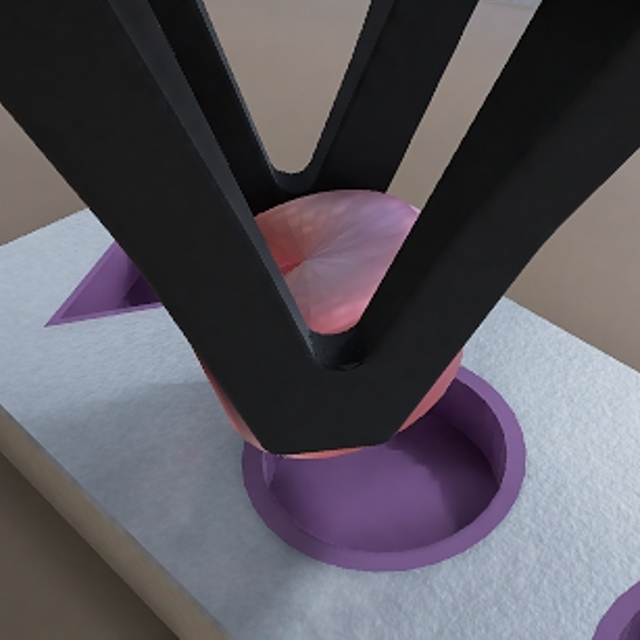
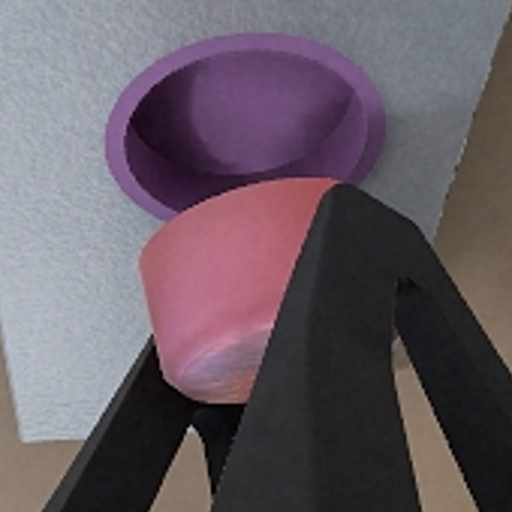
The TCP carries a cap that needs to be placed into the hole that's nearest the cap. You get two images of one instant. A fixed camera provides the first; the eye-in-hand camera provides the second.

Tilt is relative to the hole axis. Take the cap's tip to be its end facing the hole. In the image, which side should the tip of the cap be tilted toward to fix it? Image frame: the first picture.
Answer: Left
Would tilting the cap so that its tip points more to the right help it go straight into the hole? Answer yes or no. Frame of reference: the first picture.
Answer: no
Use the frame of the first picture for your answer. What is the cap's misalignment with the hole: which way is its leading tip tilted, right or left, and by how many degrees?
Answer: Right, 15 degrees
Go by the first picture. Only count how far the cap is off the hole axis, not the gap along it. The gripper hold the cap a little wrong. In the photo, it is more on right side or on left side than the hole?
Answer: Left side
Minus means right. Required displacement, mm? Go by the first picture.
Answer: -5.7 mm
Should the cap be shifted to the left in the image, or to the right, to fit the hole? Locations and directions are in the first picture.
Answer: It should be shifted to the right.
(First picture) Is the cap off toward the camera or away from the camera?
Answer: away from the camera
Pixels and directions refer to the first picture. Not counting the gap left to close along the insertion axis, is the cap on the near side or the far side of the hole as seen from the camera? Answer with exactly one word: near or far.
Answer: far
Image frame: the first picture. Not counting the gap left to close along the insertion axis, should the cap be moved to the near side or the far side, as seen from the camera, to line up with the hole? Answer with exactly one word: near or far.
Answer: near
